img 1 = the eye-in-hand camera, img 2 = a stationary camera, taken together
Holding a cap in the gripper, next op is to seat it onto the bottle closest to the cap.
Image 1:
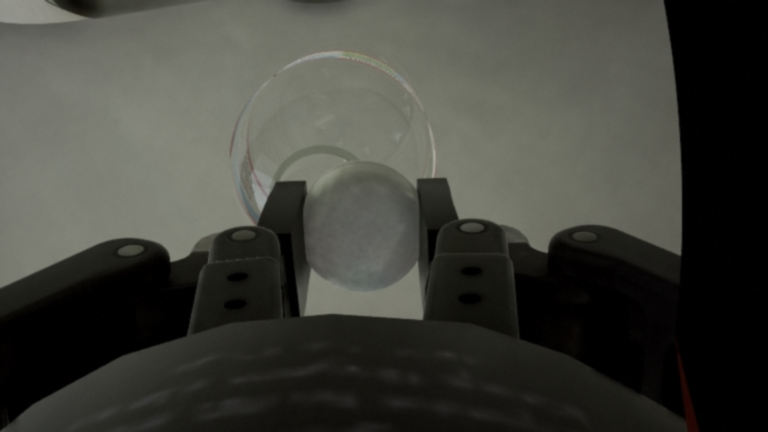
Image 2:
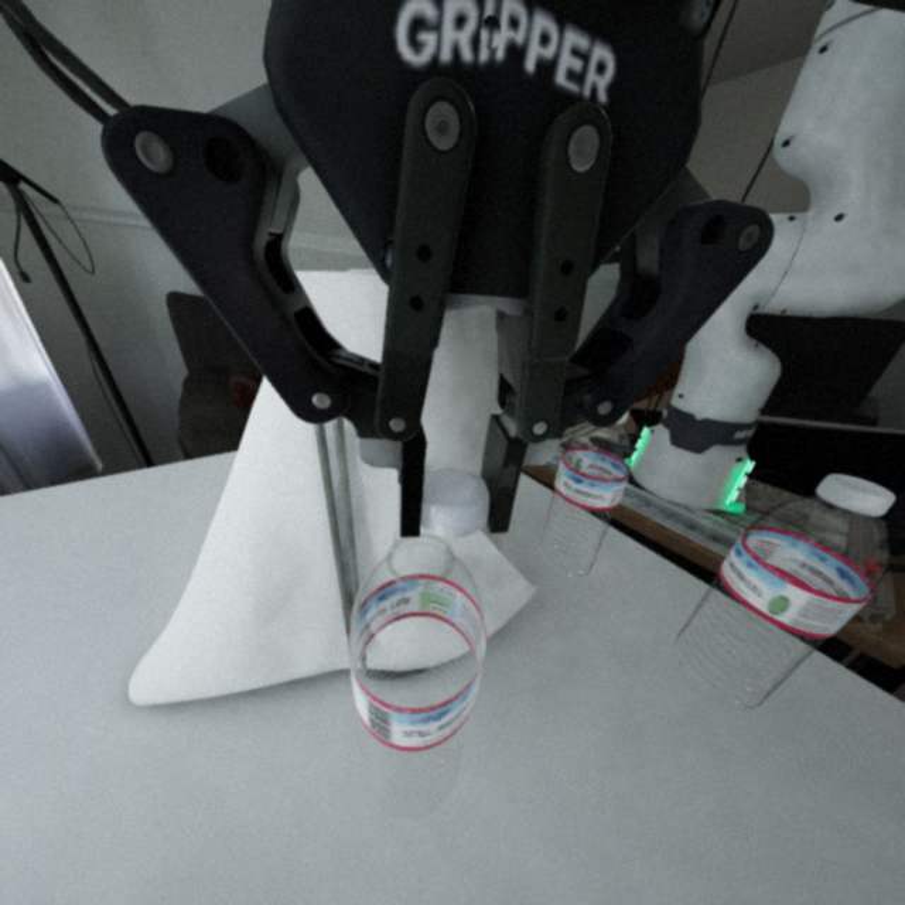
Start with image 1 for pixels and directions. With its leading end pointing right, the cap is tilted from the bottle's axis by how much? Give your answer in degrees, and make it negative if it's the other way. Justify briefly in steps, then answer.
Leading end at [363, 220]
10 mm back along its center line: [361, 233]
If it were straight, that would be at [362, 232]
The difference has a component of 0.2 px left
At about 4.57 px/mm, that's 0.2 / 4.57 = 0.0 mm
Its rear end leans asin(0.0 / 10) = 0° that way
=> 0

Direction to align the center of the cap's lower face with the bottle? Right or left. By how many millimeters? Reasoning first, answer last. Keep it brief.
Leading end at [363, 220], bottle at [320, 209]
Gap along the axis ≈ 11.8 mm
Pushed straight on, it lands at [363, 207]
Its miss has a component of 43.7 px right
Scale that way ≈ 4.09 px/mm
Offset = 43.7 / 4.09 = 10.7 mm
=> 10.7 mm left

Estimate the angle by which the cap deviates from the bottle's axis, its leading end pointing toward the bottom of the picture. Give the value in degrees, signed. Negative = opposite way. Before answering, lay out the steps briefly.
Leading end at [363, 220]
10 mm back along its center line: [361, 233]
If it were straight, that would be at [362, 232]
The difference has a component of 0.7 px toward the bottom of the picture
At about 4.39 px/mm, that's 0.7 / 4.39 = 0.2 mm
Its rear end leans asin(0.2 / 10) = 1° that way, so its leading end points toward the top of the picture
=> -1
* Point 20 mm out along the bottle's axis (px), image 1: [313, 232]
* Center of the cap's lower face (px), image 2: [450, 512]
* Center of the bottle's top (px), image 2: [422, 537]
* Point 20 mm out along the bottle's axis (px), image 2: [423, 495]
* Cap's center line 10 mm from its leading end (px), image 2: [452, 490]
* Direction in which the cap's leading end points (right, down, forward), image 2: [-0.07, 0.88, 0.48]
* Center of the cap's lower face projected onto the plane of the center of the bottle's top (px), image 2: [448, 535]
